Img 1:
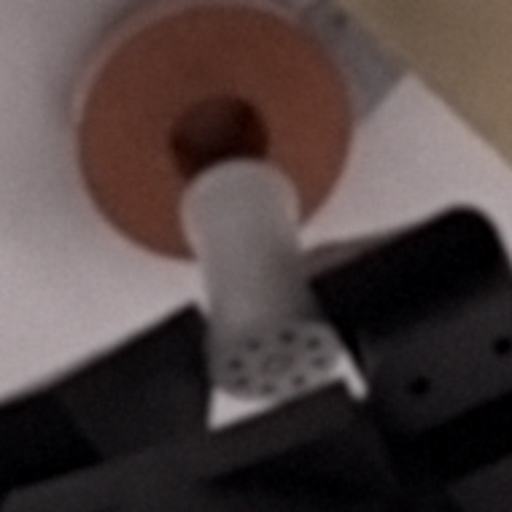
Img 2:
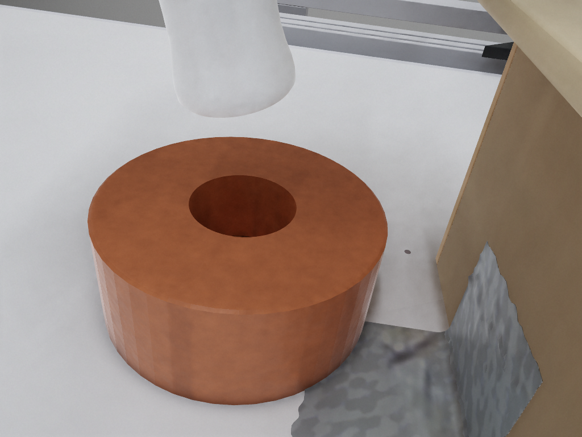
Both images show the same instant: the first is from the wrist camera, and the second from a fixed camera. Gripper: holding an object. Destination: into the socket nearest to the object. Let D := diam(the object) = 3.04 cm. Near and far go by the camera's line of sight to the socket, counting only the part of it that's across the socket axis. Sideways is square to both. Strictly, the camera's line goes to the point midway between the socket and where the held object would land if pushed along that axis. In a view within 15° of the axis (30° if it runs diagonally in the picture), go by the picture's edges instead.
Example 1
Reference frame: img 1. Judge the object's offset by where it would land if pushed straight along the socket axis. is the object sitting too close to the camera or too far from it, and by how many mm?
too far from the camera, 1.6 mm
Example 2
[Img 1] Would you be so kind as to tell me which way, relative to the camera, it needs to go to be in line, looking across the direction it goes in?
Toward the camera
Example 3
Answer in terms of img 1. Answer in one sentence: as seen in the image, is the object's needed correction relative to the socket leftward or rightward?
Its needed correction is rightward.
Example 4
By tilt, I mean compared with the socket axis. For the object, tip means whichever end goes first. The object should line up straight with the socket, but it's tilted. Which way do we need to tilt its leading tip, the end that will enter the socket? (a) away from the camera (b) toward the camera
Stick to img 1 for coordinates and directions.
a
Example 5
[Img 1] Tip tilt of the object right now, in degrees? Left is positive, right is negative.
-8°
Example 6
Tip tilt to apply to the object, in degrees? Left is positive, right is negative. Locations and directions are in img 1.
+8°
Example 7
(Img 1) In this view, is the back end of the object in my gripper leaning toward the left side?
Yes
